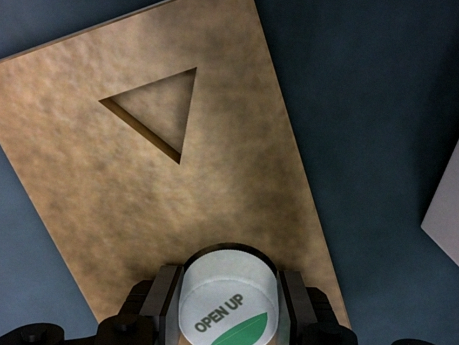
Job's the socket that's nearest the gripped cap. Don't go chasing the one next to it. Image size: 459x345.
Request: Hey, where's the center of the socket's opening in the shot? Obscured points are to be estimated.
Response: [228, 287]

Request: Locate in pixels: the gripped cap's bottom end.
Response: [229, 290]

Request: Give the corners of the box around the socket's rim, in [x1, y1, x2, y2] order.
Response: [177, 242, 280, 328]

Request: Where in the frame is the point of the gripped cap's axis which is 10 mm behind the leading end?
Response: [228, 311]

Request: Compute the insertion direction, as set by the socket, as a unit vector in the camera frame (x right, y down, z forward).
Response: [-0.03, -0.39, 0.92]

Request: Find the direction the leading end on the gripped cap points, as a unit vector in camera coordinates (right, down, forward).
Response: [0.04, -0.40, 0.92]

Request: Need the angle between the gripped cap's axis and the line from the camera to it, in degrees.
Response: 37°

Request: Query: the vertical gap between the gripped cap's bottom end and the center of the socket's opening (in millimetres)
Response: 1.0 mm

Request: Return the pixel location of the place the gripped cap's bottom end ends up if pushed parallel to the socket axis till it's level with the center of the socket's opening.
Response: [229, 288]

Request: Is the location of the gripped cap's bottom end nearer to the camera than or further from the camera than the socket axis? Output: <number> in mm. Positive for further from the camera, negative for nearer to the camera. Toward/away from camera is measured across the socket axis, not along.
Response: 0.6
